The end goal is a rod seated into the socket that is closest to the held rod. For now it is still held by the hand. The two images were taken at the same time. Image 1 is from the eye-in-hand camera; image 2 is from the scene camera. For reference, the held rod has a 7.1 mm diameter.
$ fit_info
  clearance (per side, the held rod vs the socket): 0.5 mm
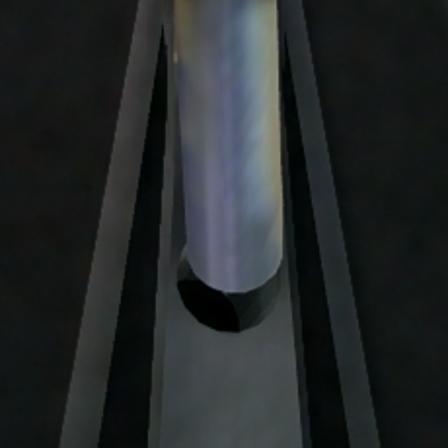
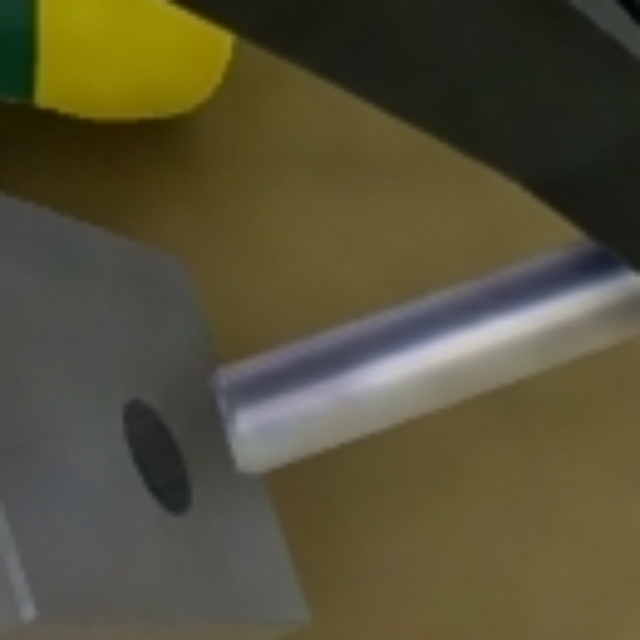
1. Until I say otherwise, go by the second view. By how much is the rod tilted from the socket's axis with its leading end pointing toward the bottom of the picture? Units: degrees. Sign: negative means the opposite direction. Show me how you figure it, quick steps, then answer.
Leading end at [221, 426]
20 mm back along its center line: [509, 323]
If it were straight, that would be at [499, 296]
The difference has a component of 29.5 px toward the bottom of the picture
At about 16.06 px/mm, that's 29.5 / 16.06 = 1.8 mm
Its back end leans asin(1.8 / 20) = 5° that way, so its leading end points toward the top of the picture
So: -5
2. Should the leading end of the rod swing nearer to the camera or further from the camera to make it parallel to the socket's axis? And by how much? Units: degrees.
further, 24 degrees
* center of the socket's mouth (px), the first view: [228, 277]
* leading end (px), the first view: [234, 259]
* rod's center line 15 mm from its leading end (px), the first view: [231, 128]
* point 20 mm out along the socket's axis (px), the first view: [277, 209]
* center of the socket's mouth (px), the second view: [157, 457]
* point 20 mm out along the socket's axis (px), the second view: [430, 330]
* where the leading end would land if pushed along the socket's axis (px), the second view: [159, 455]
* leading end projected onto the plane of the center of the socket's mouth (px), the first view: [224, 273]
